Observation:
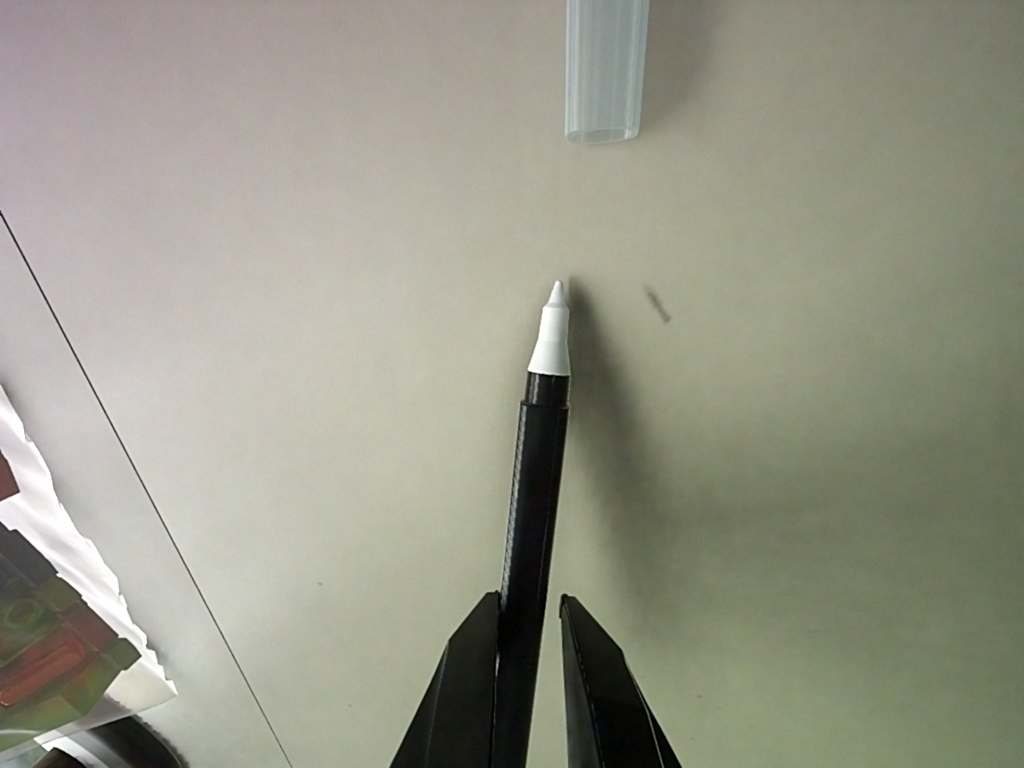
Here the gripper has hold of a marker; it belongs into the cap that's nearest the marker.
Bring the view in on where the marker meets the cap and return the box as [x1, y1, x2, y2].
[400, 20, 810, 430]
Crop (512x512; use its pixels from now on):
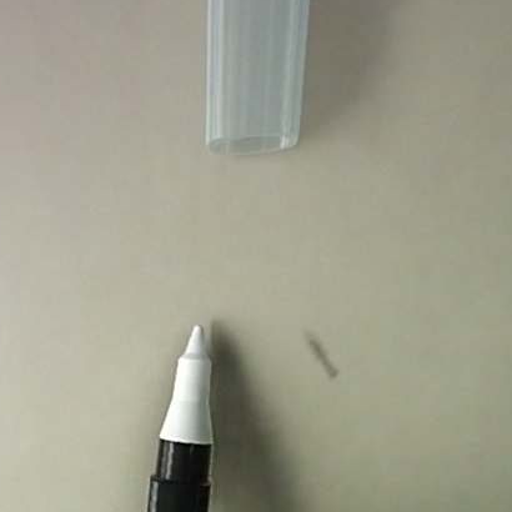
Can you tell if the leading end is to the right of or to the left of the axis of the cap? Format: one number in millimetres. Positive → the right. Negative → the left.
-6
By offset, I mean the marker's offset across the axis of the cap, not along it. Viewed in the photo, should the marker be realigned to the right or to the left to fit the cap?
Right
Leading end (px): (199, 324)
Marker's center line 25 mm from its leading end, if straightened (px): (198, 474)
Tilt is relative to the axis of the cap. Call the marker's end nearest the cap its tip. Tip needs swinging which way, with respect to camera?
Toward the camera.
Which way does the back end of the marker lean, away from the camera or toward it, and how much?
Toward the camera, 17 degrees.
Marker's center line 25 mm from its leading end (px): (180, 487)
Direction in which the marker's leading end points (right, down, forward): [0.10, -0.99, -0.14]
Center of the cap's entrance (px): (252, 145)
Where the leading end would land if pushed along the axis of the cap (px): (200, 156)
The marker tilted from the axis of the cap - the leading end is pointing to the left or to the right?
Right
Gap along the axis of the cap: 21 mm
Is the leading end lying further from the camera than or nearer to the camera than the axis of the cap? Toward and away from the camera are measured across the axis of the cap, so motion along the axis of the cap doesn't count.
Further
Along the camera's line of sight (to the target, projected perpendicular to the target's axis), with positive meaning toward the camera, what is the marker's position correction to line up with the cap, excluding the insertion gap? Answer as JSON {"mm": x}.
{"mm": 4}
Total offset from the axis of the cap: 7 mm
